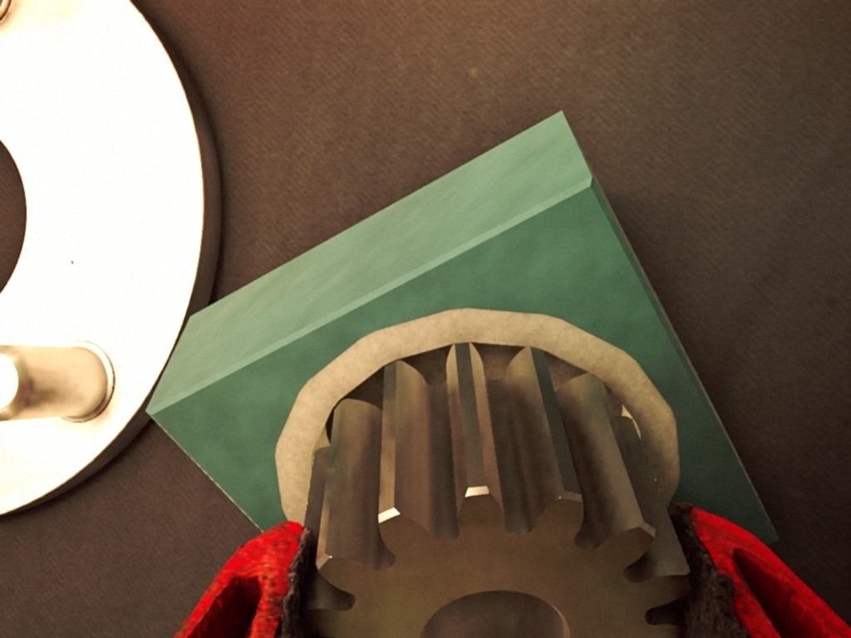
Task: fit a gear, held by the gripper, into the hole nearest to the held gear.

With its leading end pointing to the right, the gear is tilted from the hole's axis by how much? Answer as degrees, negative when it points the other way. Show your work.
Leading end at (476, 477)
20 mm back along its center line: (490, 601)
If it were straight, that would be at (486, 601)
The difference has a component of 4.2 px to the right
At about 9.14 px/mm, that's 4.2 / 9.14 = 0.5 mm
Its rear end leans asin(0.5 / 20) = 1° that way, so its leading end points to the left
Answer: -1
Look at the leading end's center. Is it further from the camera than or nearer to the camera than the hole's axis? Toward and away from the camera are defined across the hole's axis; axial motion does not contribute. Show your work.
Leading end at (476, 477), hole at (477, 481)
Gap along the axis ≈ 5.5 mm
Pushed straight in, it lands at (474, 449)
Its miss has a component of 32.3 px nearer to the camera
Scale that way ≈ 5.51 px/mm
Offset = 32.3 / 5.51 = 5.9 mm
Answer: nearer
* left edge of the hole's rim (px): (312, 492)
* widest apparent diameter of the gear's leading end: 324 px
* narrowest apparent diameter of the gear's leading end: 245 px
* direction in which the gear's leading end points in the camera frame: [-0.02, -0.52, 0.86]
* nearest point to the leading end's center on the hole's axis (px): (479, 509)
